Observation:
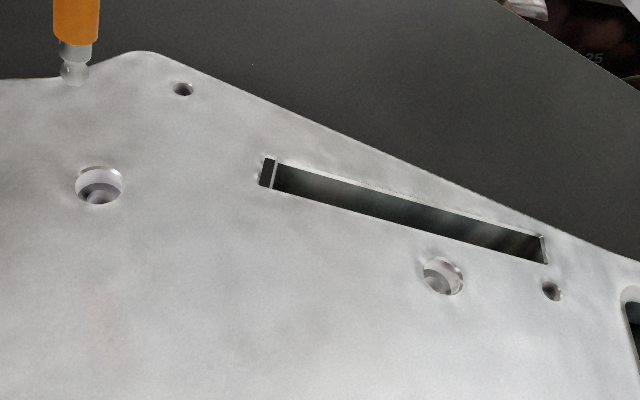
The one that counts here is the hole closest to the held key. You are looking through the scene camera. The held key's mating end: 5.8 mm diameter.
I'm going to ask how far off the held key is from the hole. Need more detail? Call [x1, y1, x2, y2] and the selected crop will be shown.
[0, 0, 280, 280]
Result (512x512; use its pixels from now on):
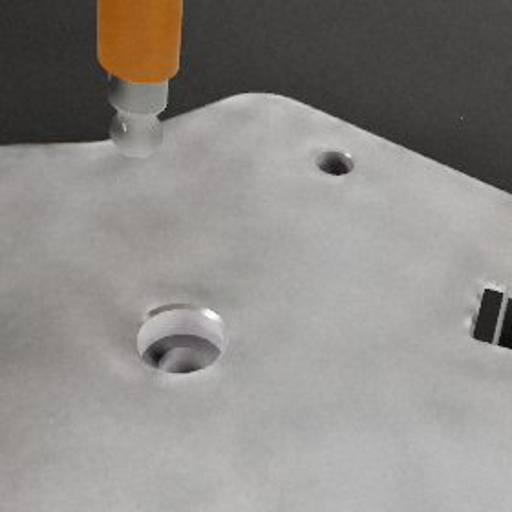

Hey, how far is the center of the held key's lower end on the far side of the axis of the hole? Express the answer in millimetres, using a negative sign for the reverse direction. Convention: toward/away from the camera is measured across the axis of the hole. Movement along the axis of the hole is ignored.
-3

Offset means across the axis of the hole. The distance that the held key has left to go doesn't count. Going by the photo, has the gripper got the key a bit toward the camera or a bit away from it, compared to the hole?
A bit toward the camera, 3 mm.

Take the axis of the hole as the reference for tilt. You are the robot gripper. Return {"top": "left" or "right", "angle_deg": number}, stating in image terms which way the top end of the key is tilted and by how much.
{"top": "right", "angle_deg": 5}

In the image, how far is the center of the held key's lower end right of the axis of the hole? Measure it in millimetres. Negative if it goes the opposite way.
-4

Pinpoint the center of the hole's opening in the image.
[181, 337]

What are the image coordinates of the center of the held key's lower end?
[136, 147]

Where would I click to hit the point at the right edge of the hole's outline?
[224, 335]

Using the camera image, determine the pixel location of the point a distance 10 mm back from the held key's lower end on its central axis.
[138, 73]

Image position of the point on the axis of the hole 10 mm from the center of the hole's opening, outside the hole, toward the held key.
[178, 293]

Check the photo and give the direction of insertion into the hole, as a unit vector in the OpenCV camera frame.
[-0.28, 0.59, 0.75]

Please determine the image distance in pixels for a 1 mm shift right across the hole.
7.4

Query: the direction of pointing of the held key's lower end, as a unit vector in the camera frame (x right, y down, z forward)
[-0.35, 0.63, 0.70]

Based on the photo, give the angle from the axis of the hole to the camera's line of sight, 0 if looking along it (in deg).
38 deg

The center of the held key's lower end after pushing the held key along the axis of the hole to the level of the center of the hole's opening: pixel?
[154, 353]

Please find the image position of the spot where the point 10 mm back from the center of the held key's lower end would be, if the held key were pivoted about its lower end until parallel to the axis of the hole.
[129, 74]
